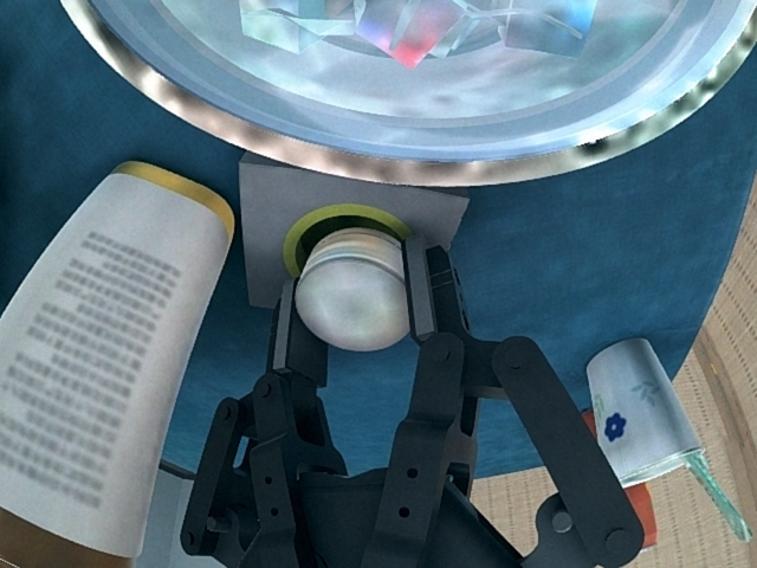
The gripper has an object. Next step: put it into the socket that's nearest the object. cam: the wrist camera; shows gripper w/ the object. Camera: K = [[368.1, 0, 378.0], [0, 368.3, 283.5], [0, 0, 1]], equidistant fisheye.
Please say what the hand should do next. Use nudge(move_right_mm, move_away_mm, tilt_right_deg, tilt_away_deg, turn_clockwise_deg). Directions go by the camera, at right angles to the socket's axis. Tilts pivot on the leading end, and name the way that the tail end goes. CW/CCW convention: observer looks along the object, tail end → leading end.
nudge(-4.3, -3.2, 6, 9, 0)
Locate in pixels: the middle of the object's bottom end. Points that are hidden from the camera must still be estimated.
[362, 276]
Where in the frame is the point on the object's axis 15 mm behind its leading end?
[355, 303]
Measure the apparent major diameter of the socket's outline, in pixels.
113 px
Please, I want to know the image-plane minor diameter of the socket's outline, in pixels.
82 px
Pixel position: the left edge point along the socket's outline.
[295, 256]
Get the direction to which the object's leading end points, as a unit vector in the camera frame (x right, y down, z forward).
[0.10, -0.60, 0.79]
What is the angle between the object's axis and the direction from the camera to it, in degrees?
37°
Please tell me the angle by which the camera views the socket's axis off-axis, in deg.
44°
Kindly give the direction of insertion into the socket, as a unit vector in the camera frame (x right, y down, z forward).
[0.01, -0.73, 0.68]
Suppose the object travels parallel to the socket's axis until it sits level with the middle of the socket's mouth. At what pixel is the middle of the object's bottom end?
[362, 268]
